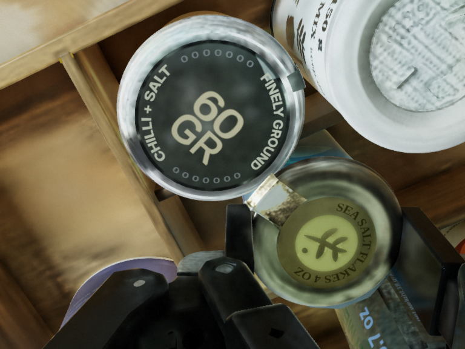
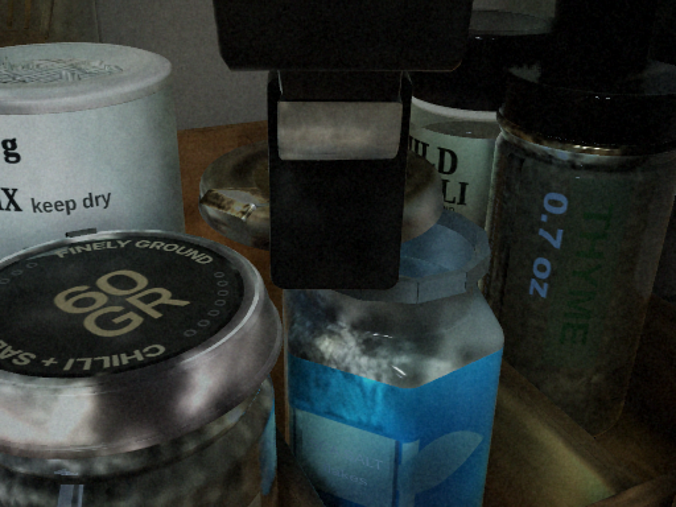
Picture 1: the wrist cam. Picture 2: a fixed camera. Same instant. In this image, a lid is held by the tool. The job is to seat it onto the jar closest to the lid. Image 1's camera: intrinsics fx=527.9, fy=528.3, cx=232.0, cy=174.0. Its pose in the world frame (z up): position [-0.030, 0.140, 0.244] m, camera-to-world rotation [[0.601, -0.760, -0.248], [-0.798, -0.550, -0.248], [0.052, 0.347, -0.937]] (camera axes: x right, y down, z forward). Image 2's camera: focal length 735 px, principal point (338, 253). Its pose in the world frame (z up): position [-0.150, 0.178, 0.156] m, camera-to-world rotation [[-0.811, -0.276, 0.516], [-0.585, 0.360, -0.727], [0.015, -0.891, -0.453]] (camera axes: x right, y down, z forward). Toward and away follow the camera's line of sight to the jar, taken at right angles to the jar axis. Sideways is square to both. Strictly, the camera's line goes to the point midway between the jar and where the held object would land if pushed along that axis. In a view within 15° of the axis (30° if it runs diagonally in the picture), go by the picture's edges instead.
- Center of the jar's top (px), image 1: (334, 256)
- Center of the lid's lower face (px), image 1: (321, 230)
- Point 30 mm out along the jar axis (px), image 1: (359, 307)
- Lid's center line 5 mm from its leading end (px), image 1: (325, 238)
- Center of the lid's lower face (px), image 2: (321, 200)
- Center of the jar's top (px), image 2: (392, 235)
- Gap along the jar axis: 1.16 cm
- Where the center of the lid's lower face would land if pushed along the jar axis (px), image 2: (321, 251)
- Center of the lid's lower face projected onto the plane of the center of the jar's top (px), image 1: (314, 215)

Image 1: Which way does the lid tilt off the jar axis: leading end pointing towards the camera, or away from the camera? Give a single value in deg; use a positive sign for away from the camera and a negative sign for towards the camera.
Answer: 0.8

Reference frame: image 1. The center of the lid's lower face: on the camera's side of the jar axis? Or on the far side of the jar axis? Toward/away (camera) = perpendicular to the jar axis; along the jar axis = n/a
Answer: Camera's side
